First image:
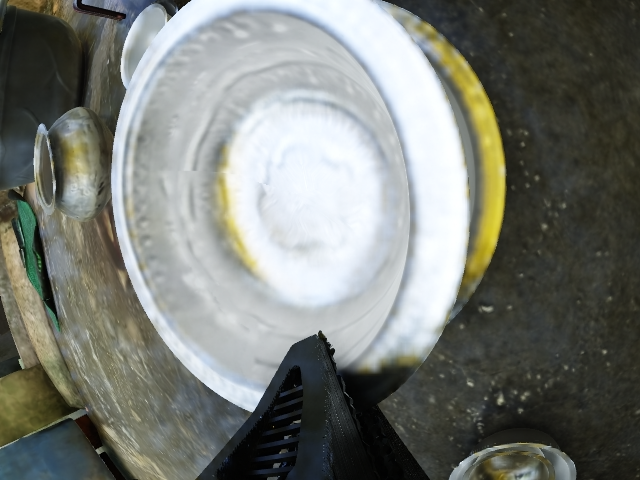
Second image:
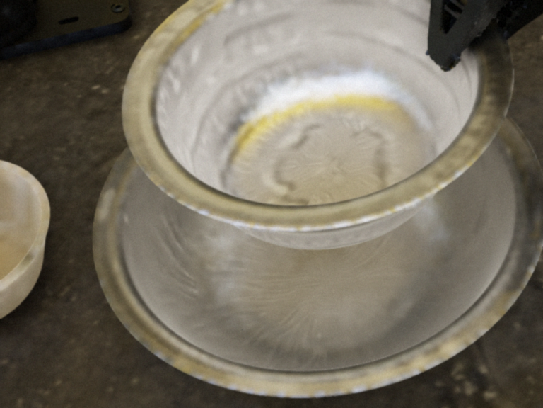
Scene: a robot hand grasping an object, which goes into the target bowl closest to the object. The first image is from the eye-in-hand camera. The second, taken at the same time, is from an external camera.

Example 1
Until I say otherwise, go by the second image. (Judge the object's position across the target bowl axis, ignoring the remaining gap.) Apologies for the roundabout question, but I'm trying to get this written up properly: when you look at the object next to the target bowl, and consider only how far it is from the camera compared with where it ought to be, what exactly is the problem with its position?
It's too far from the camera
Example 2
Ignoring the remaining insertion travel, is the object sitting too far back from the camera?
Yes.
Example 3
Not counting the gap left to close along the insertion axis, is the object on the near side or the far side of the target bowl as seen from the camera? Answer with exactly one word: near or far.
far
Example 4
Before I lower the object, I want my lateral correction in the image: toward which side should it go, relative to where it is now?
The left.
